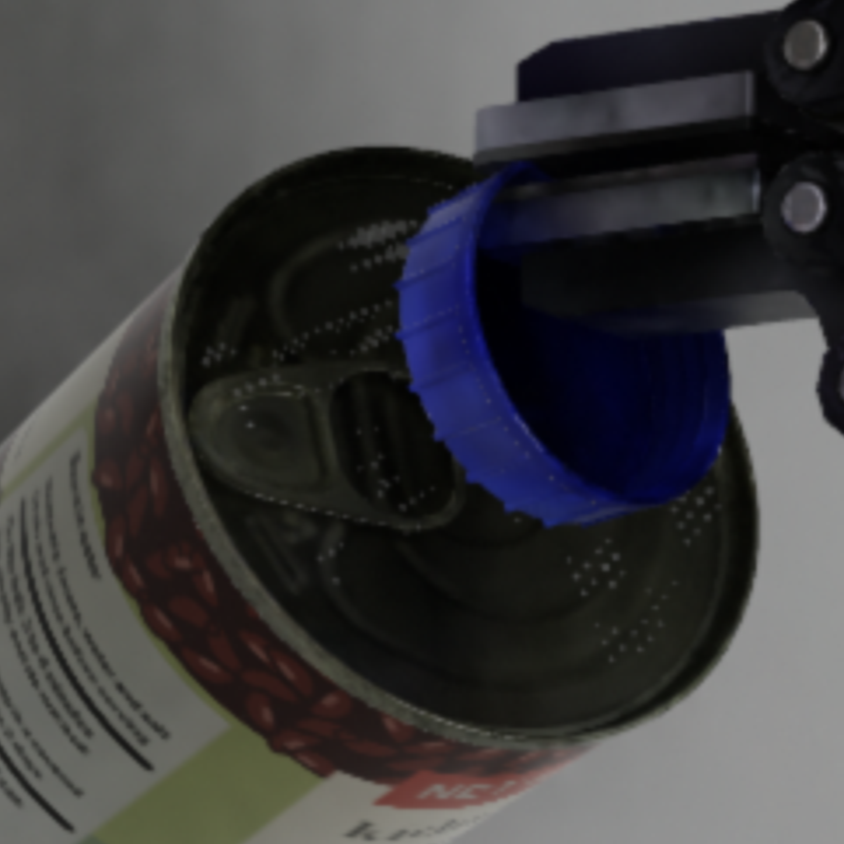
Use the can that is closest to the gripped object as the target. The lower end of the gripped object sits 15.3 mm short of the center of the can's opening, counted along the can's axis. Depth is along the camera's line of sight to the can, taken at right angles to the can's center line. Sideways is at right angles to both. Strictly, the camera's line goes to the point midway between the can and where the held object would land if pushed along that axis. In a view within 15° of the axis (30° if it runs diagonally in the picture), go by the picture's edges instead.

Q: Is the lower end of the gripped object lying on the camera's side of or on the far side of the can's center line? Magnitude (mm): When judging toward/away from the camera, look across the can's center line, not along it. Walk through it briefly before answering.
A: Leading end at (528, 359), can at (486, 436)
Gap along the axis ≈ 15.3 mm
Pushed straight in, it lands at (458, 417)
Its miss has a component of 8.7 px towards the camera
Scale that way ≈ 6.72 px/mm
Offset = 8.7 / 6.72 = 1.3 mm
Final answer: camera's side, 1.3 mm
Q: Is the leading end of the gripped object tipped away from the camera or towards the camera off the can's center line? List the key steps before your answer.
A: Leading end at (528, 359)
10 mm back along its center line: (594, 333)
If it were straight, that would be at (577, 319)
The difference has a component of 6.3 px away from the camera
At about 6.7 px/mm, that's 6.3 / 6.7 = 0.9 mm
Its rear end leans asin(0.9 / 10) = 5° that way, so its leading end points towards the camera
Final answer: towards
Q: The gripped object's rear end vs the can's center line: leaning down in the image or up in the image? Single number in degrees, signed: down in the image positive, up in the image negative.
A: +13
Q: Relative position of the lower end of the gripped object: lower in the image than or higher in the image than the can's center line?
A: higher
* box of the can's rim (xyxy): [179, 154, 752, 734]
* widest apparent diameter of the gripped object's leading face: 357 px
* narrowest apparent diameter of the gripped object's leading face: 234 px
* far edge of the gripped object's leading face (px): (615, 285)
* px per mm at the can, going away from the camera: 6.7
